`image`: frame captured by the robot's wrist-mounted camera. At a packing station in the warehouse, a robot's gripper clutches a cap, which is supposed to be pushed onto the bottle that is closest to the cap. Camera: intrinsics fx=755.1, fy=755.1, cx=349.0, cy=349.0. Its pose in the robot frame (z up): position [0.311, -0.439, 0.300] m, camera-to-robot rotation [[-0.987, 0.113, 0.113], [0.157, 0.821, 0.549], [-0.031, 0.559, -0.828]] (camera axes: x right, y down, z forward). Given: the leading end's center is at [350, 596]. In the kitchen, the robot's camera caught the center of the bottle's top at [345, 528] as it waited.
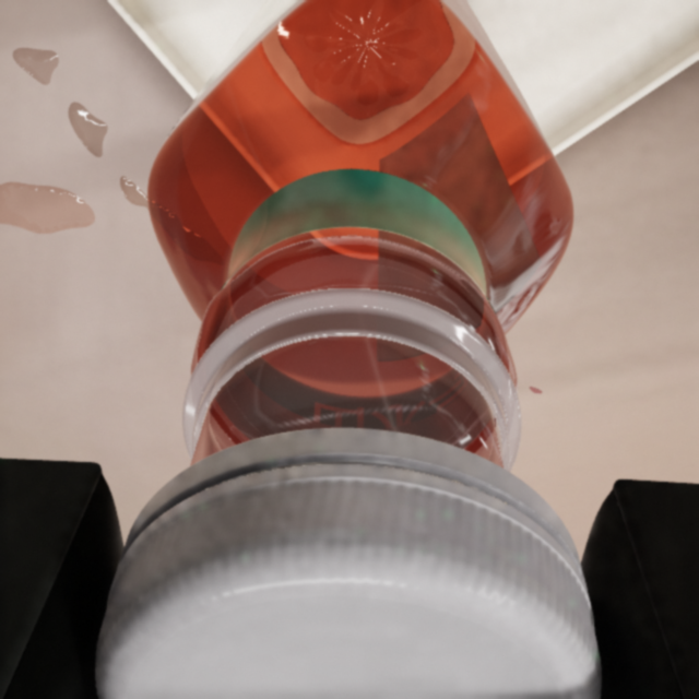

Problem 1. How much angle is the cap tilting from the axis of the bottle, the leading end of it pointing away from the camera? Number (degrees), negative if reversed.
-1
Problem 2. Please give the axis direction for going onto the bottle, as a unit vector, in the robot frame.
[0.00, 0.00, -1.00]
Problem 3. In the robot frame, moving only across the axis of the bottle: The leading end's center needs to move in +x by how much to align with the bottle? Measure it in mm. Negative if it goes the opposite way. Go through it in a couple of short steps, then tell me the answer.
Move right ≈ -0.7 mm, along [-0.98, 0.19, 0.00]
Move away from the camera ≈ 5.2 mm, along [0.19, 0.98, 0.00]
x: -0.7 × -0.98 + 5.2 × 0.19 = 1.7 mm
Answer: +1.7
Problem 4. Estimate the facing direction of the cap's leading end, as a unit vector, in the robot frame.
[-0.01, -0.02, -1.00]
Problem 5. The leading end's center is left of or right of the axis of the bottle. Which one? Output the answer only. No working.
right
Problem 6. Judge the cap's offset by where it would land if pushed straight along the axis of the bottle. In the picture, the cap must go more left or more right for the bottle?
More left
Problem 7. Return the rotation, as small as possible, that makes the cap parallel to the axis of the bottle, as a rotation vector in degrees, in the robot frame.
[1, 0, 0]
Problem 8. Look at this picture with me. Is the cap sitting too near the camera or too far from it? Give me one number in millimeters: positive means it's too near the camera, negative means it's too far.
+5.2 mm
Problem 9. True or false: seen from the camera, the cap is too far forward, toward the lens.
True
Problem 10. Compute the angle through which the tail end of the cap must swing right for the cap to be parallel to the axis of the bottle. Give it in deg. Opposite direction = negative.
0
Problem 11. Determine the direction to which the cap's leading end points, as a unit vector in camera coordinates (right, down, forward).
[0.03, -0.58, 0.82]
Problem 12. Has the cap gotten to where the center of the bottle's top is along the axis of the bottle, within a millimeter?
no
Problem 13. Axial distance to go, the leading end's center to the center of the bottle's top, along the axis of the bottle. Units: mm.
12.8 mm
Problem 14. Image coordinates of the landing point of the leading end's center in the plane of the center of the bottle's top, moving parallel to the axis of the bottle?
[354, 493]
